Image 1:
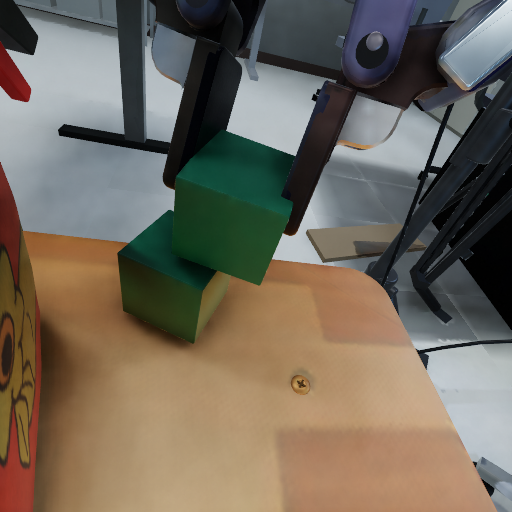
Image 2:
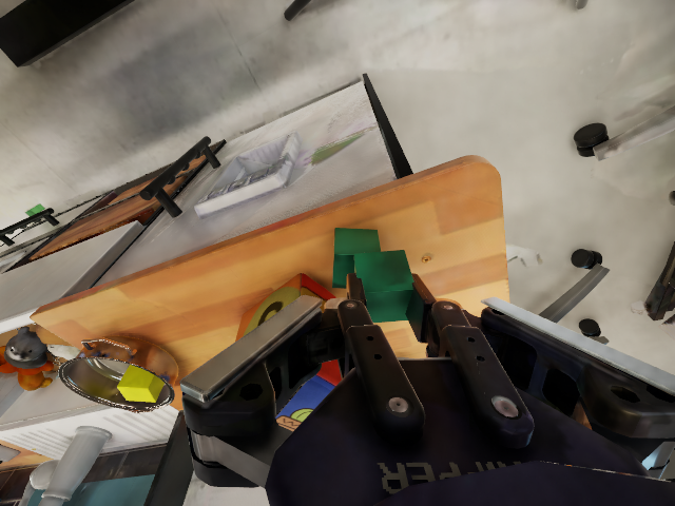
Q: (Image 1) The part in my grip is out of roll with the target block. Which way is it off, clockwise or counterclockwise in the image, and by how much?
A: Counterclockwise, by 7°.
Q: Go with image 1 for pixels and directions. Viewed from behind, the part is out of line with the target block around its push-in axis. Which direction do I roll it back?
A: Clockwise
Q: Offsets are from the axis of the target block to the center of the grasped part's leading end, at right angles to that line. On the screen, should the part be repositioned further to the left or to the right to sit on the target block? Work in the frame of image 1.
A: It should be repositioned further to the left.
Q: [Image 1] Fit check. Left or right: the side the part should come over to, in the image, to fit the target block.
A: Left
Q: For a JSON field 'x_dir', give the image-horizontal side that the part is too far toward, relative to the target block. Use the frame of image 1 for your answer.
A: right
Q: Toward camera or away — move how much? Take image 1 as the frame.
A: 2.6 mm toward the camera.
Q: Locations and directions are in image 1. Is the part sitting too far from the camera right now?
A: Yes
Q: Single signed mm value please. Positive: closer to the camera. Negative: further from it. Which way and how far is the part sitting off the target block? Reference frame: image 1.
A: -2.6
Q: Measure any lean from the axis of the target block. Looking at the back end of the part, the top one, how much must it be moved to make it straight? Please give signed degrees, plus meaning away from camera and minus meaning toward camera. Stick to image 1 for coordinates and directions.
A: +7°
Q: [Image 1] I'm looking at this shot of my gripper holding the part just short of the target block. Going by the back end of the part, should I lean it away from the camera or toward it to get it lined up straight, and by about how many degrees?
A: Away from the camera, 7°
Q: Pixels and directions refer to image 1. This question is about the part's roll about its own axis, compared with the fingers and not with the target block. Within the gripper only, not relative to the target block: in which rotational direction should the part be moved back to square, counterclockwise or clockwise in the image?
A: Clockwise
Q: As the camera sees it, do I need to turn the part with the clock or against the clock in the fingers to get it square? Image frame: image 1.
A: with
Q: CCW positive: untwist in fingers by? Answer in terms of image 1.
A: -6°
